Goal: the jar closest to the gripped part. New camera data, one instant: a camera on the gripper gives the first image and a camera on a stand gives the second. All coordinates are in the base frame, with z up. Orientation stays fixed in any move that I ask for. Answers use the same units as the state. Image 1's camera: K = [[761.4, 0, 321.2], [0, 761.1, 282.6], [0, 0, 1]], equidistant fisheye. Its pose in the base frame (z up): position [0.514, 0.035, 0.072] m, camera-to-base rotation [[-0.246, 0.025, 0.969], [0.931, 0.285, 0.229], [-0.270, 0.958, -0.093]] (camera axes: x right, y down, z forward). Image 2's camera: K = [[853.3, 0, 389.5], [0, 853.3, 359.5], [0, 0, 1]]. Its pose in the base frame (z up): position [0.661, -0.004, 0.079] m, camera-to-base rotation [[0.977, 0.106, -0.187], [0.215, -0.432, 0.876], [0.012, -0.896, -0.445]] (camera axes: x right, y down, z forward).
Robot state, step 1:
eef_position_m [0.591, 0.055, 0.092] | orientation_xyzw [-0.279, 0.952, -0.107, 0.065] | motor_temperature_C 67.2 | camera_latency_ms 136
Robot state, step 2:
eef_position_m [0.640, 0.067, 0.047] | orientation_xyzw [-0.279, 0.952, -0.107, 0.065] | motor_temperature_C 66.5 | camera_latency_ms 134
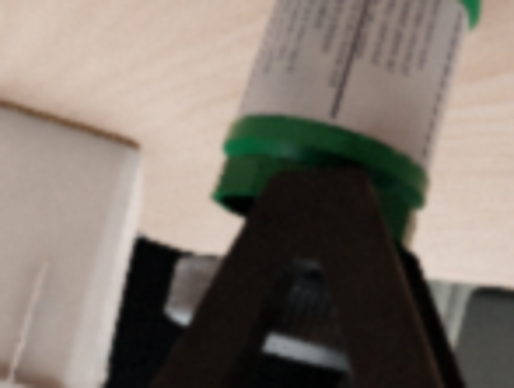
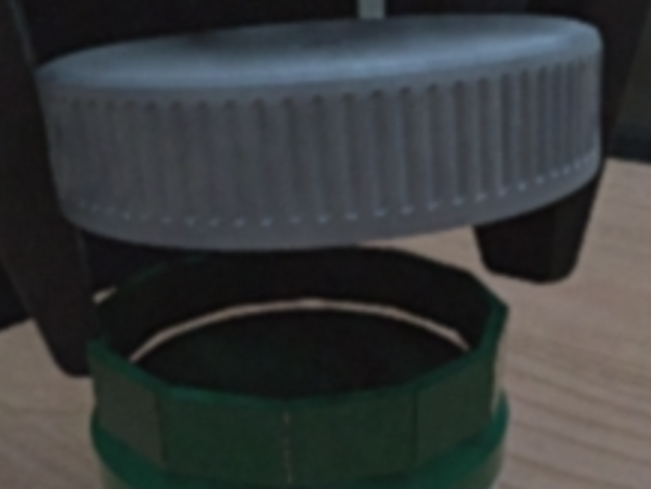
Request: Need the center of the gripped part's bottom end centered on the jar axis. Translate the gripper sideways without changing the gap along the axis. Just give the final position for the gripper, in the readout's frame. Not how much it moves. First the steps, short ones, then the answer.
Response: Now at [0.640, 0.067, 0.047]
Move by [-0.003, -0.001, 0.000]
x: 0.640 - 0.003 = 0.637
y: 0.067 - 0.001 = 0.066
z: 0.047 + 0.000 = 0.047
Answer: [0.637, 0.066, 0.047]
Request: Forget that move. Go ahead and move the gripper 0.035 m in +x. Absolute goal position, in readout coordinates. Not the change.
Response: [0.675, 0.067, 0.047]
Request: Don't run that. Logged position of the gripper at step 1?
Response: [0.591, 0.055, 0.092]
